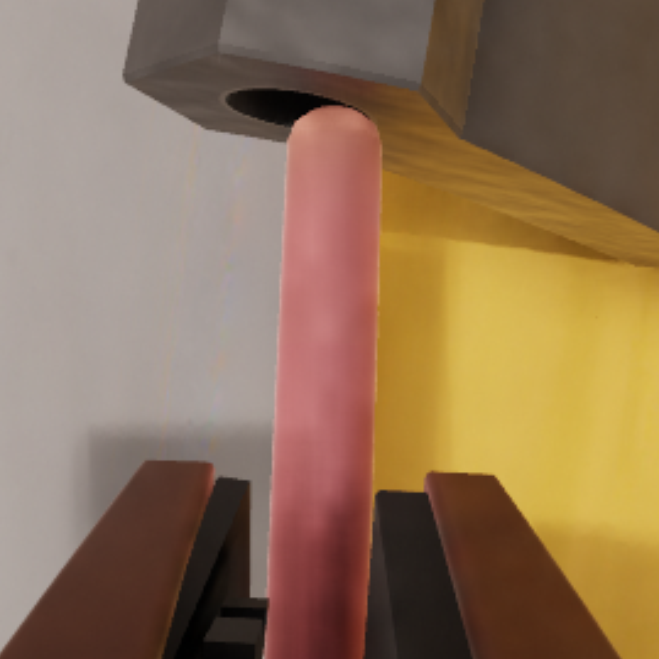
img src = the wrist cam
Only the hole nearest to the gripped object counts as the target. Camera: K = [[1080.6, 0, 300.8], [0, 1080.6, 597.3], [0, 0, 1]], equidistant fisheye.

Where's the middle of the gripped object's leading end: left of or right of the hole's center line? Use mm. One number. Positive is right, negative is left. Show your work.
Leading end at (335, 113), hole at (298, 111)
Gap along the axis ≈ 1.4 mm
Pushed straight in, it lands at (338, 95)
Its miss has a component of 37.3 px right
Scale that way ≈ 13.24 px/mm
Offset = 37.3 / 13.24 = 2.8 mm
=> 2.8
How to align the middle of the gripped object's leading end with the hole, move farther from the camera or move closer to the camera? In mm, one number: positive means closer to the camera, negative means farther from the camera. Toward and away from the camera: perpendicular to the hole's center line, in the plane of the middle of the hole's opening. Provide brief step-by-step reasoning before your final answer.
Leading end at (335, 113), hole at (298, 111)
Gap along the axis ≈ 1.4 mm
Pushed straight in, it lands at (338, 95)
Its miss has a component of 22.3 px closer to the camera
Scale that way ≈ 3.43 px/mm
Offset = 22.3 / 3.43 = 6.5 mm
=> -6.5
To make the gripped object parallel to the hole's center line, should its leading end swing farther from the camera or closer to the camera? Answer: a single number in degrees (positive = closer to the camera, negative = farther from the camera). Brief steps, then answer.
If it were straight, the gripped object would be seen about 75° from end-on
It's seen about 66° from end-on
Its rear end leans 75 - 66 = 9° closer to the camera, so its leading end points farther from the camera
=> 9
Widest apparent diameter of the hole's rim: 147 px
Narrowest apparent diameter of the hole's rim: 36 px
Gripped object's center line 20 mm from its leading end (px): (326, 378)
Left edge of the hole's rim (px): (225, 100)
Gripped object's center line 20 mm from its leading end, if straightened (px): (289, 378)
